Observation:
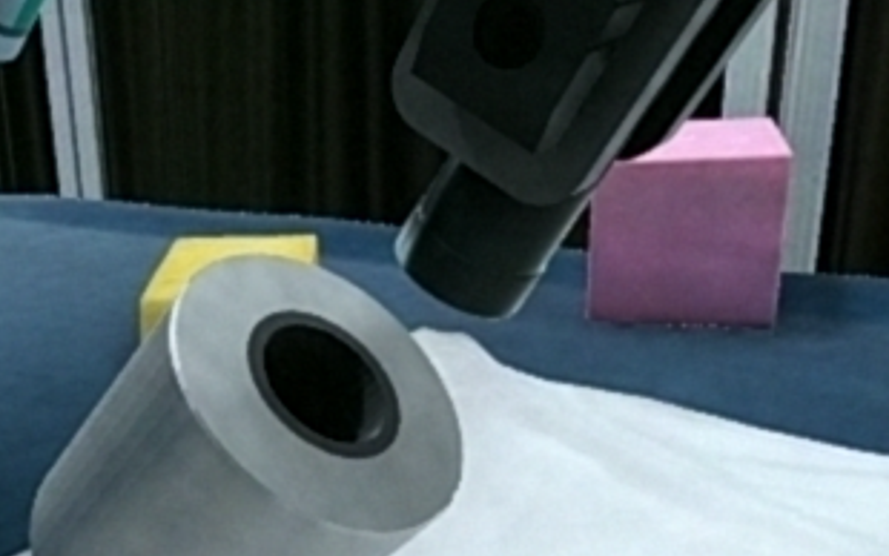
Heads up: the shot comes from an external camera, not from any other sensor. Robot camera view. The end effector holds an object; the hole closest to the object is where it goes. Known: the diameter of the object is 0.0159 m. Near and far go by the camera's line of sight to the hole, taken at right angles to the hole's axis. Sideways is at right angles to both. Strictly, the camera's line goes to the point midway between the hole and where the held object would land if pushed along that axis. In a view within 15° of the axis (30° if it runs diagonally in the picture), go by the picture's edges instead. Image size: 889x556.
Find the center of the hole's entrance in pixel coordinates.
[325, 381]
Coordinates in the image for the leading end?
[456, 274]
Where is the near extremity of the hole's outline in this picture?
[292, 415]
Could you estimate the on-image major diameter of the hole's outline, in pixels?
145 px
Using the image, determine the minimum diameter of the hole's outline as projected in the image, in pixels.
90 px
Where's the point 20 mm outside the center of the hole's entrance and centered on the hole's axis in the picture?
[414, 287]
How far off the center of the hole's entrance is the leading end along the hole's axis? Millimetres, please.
25.5 mm
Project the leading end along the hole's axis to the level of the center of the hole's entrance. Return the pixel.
[337, 396]
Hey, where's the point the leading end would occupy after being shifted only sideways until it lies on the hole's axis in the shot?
[442, 258]
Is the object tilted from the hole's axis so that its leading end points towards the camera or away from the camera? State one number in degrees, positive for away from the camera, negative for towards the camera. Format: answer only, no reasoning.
-2.6
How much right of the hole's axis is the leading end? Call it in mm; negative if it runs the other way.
2.4
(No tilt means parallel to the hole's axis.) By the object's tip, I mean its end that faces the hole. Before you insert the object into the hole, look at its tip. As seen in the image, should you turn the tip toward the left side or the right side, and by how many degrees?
The left side, 11.0 degrees
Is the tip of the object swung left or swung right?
It's swung right.
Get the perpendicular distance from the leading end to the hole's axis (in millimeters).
2.5 mm
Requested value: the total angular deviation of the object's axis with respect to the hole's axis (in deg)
11.3°
